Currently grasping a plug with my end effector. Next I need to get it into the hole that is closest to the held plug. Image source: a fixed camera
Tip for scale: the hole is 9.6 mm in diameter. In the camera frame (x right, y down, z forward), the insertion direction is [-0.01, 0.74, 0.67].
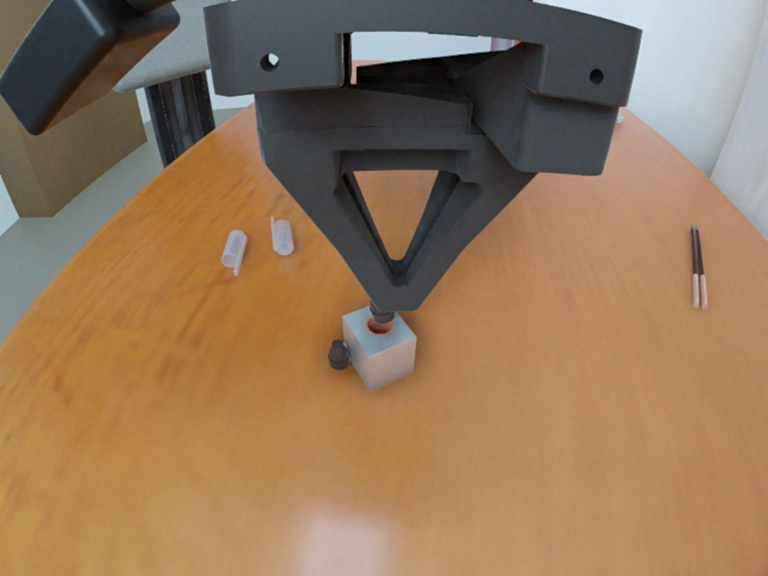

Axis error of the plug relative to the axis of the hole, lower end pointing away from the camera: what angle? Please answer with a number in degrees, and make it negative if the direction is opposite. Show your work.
If it were straight, the plug would be seen about 43° from end-on
It's seen about 44° from end-on
Its top leans 44 - 43 = 1° away from the camera, so its lower end points towards the camera
Answer: -1

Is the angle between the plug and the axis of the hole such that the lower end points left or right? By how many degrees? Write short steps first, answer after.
Lower end at x=384, y=317
10 mm back along its center line: x=379, y=298
If it were straight, that would be at x=384, y=298
The difference has a component of 4.5 px left
At about 2.78 px/mm, that's 4.5 / 2.78 = 1.6 mm
Its top leans asin(1.6 / 10) = 9° that way, so its lower end points right
Answer: right, 9 degrees
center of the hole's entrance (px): x=379, y=324
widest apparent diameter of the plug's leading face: 24 px
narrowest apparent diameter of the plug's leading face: 17 px
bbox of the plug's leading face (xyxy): [372, 308, 396, 326]
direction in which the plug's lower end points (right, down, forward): [0.16, 0.73, 0.67]

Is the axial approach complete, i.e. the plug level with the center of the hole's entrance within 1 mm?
no
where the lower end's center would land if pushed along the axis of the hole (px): x=384, y=324
